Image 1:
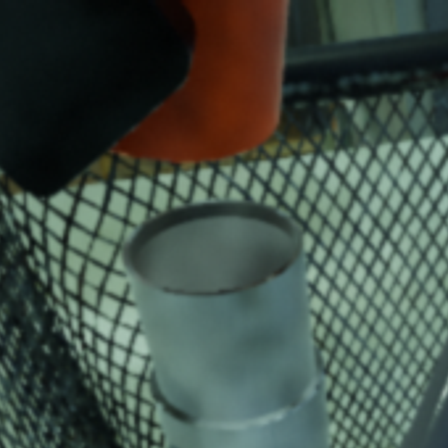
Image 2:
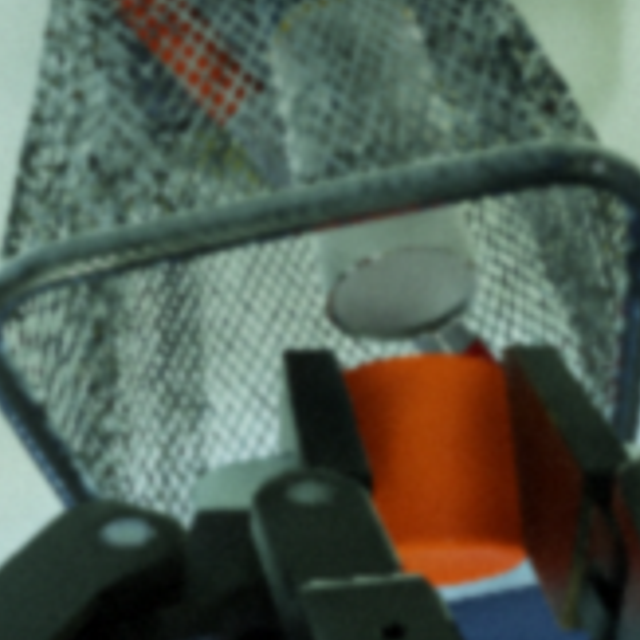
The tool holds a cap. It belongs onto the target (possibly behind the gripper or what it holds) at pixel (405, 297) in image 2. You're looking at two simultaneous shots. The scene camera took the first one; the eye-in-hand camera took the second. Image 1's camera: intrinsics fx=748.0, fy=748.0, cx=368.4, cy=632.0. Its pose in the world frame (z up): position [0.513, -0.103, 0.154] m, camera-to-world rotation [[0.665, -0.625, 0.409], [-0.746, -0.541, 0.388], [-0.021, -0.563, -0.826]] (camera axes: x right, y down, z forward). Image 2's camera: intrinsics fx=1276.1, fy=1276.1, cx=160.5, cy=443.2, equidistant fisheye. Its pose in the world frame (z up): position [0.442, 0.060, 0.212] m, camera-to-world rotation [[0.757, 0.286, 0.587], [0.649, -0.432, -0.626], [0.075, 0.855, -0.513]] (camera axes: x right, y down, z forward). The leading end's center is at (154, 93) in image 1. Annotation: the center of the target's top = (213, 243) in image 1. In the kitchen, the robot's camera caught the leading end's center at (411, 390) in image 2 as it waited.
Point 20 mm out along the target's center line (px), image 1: (177, 59)
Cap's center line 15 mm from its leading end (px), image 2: (421, 495)
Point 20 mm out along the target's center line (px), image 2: (430, 412)
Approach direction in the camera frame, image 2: [-0.07, -0.85, 0.51]
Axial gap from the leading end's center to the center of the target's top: 17.9 mm
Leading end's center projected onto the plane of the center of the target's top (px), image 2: (388, 287)
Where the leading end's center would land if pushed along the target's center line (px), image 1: (190, 255)

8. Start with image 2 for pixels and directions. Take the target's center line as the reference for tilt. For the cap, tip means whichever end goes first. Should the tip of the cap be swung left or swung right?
It should be swung left.

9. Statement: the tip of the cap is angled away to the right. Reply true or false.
true

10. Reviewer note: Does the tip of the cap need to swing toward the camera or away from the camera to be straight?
The tip needs to swing 11° away from the camera.

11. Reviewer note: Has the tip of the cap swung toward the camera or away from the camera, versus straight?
The tip has swung 11° toward the camera.

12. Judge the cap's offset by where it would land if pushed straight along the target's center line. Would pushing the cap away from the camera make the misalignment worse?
No

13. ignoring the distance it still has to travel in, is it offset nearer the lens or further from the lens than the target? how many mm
nearer the lens, 3.3 mm
